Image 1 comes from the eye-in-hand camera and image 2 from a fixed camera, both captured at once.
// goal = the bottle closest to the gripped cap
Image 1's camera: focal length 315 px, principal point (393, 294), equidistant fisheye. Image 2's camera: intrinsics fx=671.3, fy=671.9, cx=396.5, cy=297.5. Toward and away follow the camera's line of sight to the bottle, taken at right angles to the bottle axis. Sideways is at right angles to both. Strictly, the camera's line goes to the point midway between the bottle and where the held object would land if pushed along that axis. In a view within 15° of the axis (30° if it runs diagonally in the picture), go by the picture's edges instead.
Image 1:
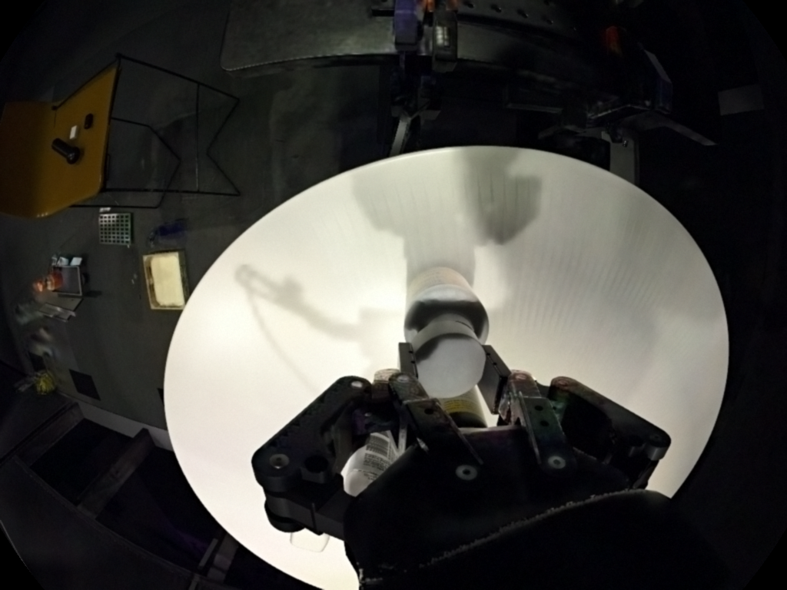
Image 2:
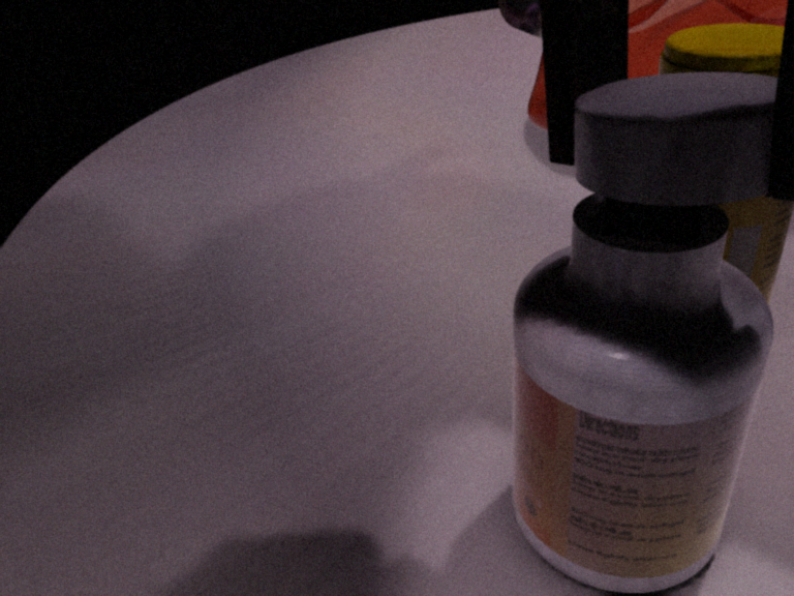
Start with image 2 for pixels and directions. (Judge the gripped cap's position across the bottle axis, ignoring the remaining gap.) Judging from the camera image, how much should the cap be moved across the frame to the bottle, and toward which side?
4.4 mm toward the left
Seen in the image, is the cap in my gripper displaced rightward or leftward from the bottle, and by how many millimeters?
Rightward, 4.4 mm
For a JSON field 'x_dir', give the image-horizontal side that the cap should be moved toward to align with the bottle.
left
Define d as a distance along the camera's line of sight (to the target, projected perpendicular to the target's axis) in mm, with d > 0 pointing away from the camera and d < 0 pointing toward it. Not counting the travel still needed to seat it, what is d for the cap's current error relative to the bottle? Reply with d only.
-2.5
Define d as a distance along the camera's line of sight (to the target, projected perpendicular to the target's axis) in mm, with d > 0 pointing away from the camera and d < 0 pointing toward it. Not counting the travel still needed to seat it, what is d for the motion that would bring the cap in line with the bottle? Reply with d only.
2.5
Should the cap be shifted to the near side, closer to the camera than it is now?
No
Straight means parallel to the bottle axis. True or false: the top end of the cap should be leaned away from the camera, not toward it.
False
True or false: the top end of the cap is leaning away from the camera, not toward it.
True
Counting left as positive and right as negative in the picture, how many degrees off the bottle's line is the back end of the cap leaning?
4°
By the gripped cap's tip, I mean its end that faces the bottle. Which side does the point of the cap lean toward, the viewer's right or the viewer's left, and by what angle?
The viewer's right, 4°
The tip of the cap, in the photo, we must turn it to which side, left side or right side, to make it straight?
left
